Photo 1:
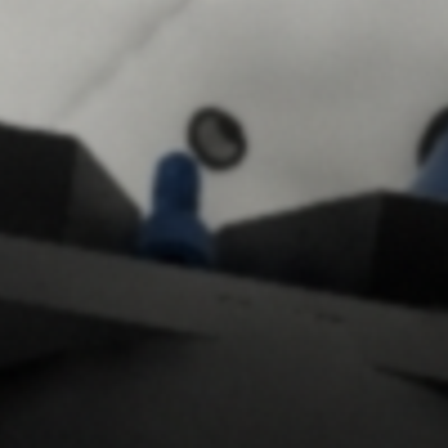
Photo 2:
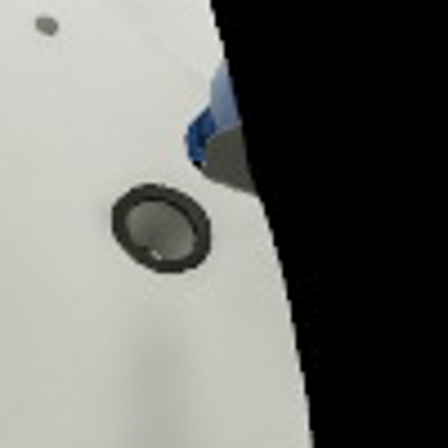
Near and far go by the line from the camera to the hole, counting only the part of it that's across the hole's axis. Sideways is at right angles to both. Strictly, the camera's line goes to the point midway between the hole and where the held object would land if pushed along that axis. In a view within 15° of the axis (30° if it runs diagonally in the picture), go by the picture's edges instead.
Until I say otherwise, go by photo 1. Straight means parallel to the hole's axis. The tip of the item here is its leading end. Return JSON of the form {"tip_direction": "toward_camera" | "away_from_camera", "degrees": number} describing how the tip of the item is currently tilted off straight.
{"tip_direction": "away_from_camera", "degrees": 12.0}
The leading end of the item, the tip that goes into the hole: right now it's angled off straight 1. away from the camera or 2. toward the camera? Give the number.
1
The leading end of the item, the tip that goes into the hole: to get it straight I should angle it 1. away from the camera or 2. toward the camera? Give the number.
2
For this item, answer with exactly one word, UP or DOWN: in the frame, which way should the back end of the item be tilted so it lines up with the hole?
UP
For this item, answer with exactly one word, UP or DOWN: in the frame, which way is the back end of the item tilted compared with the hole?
DOWN
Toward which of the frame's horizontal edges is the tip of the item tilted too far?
Toward the top edge
